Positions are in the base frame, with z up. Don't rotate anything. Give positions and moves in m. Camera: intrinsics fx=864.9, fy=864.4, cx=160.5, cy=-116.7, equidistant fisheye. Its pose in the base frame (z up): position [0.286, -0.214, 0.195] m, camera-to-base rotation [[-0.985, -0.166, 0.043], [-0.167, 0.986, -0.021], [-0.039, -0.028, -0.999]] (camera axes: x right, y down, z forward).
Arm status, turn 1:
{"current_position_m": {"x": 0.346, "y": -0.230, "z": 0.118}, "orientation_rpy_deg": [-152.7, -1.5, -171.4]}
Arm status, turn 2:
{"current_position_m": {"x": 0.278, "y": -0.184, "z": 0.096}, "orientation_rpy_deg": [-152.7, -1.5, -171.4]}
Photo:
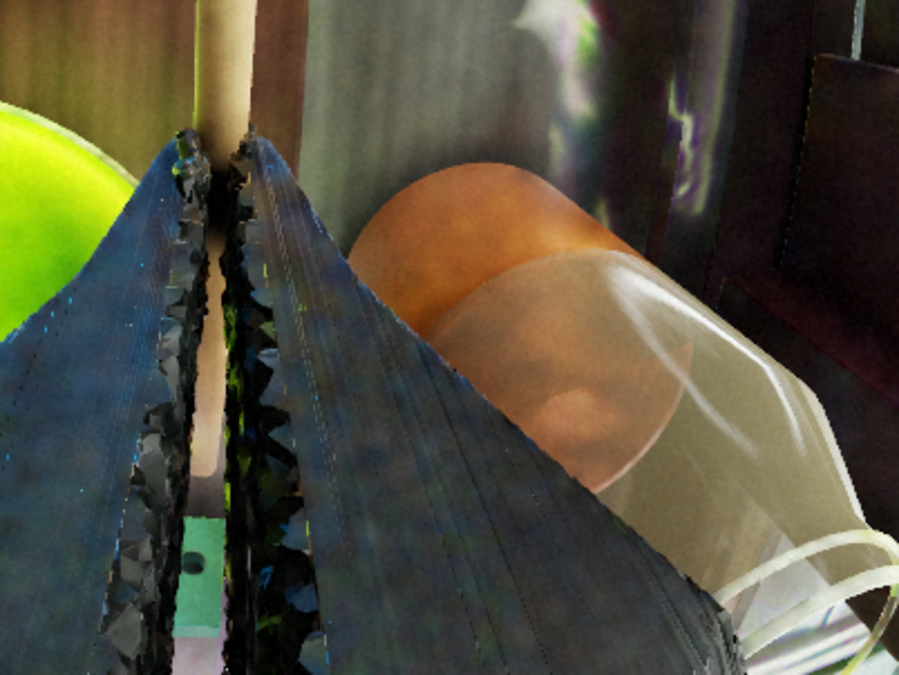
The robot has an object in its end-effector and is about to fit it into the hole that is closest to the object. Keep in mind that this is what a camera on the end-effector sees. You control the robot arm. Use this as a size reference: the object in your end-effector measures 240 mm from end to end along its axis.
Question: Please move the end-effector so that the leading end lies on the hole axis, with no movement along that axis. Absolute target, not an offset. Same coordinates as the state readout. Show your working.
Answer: Now at {"x": 0.278, "y": -0.184, "z": 0.096}
Move by {"x": -0.001, "y": -0.002, "z": -0.003}
x: 0.278 - 0.001 = 0.277
y: -0.184 - 0.002 = -0.186
z: 0.096 - 0.003 = 0.093
Final answer: {"x": 0.277, "y": -0.186, "z": 0.093}
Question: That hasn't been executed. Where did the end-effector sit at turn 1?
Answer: {"x": 0.346, "y": -0.230, "z": 0.118}
